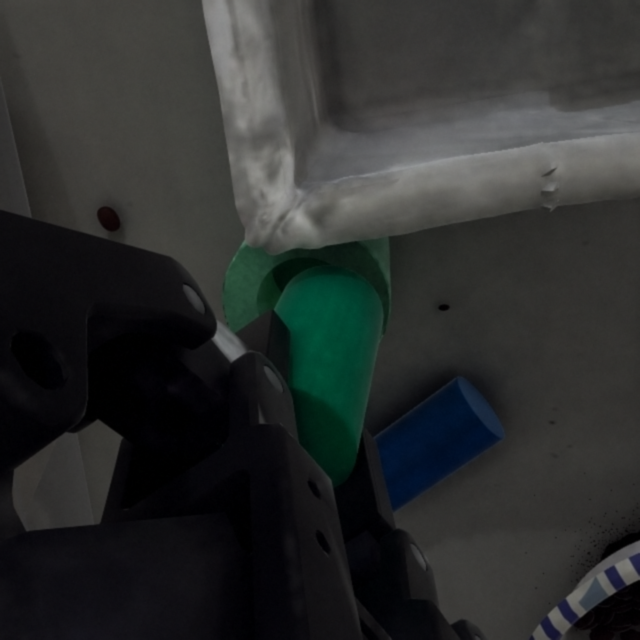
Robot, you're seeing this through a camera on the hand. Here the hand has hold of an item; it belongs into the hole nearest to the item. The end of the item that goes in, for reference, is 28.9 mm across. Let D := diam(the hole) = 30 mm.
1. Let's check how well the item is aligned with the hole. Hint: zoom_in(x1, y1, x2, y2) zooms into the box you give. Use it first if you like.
zoom_in(160, 90, 500, 430)
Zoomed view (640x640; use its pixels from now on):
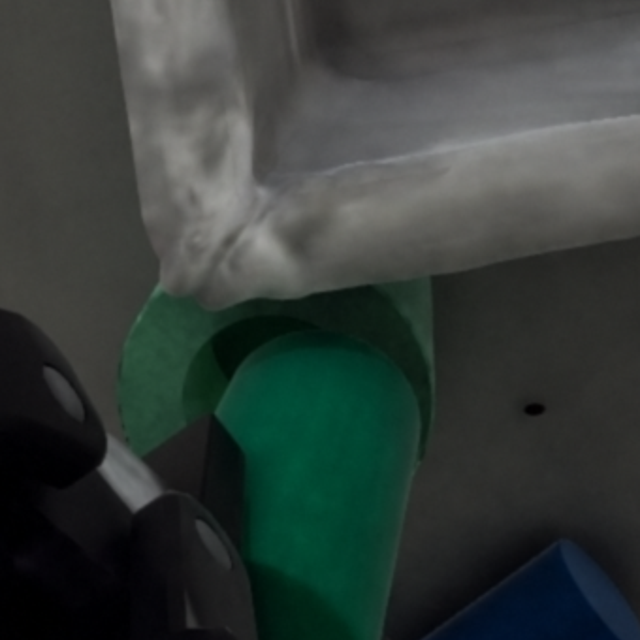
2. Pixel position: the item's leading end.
(322, 419)
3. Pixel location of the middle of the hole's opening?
(274, 403)
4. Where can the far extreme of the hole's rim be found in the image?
(257, 485)
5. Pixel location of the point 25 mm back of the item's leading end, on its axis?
(293, 505)
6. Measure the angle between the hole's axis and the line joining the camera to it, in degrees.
22.8
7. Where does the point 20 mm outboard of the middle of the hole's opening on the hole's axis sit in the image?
(260, 454)
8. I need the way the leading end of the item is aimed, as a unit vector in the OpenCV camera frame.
[0.16, -0.45, 0.88]
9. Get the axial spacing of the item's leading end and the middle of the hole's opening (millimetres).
19
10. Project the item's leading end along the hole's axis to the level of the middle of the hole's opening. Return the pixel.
(330, 373)
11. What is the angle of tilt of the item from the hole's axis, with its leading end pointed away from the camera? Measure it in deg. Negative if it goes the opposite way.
-4.6
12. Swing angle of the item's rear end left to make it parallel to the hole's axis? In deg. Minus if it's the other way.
-3.9
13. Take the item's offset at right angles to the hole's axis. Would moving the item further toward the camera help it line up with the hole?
No
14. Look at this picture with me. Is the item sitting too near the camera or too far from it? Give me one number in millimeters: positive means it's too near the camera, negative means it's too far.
+7 mm
